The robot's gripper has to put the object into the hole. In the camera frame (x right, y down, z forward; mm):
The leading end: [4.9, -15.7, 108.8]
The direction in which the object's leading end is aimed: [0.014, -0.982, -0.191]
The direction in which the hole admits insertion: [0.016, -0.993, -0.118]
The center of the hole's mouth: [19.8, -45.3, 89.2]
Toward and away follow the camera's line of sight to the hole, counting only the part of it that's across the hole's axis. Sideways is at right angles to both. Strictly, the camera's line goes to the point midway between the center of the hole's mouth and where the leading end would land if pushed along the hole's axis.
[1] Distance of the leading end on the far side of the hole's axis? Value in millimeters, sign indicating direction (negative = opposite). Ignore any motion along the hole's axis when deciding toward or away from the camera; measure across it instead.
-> 14.2

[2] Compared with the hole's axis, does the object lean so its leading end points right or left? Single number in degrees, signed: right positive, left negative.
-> 0

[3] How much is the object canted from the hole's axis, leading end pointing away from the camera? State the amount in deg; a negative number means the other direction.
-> -4

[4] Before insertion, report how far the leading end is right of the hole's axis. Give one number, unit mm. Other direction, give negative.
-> -16.1
